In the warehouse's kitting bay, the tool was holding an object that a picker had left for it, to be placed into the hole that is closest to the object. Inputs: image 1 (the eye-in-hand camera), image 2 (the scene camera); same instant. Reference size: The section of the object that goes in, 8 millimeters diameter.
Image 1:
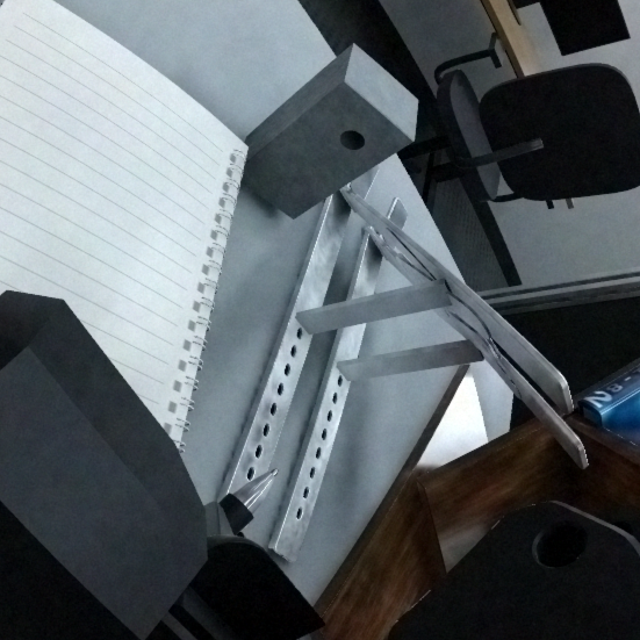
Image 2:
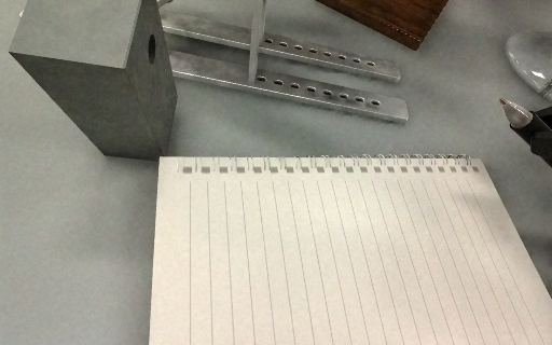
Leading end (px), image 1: (278, 468)
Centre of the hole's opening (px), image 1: (352, 140)
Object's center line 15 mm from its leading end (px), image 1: (244, 501)
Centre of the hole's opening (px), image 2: (152, 49)
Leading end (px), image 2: (500, 98)
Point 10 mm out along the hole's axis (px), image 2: (178, 53)
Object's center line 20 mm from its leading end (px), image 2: (526, 124)
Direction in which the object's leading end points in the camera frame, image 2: [-0.80, -0.55, -0.26]
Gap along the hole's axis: 154 mm
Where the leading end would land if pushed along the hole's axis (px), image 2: (152, 43)
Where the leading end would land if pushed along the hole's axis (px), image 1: (357, 142)
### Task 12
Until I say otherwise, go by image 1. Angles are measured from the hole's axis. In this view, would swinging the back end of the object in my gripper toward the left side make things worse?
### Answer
Yes
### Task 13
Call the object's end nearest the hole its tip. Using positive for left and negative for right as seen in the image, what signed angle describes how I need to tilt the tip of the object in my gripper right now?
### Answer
28°
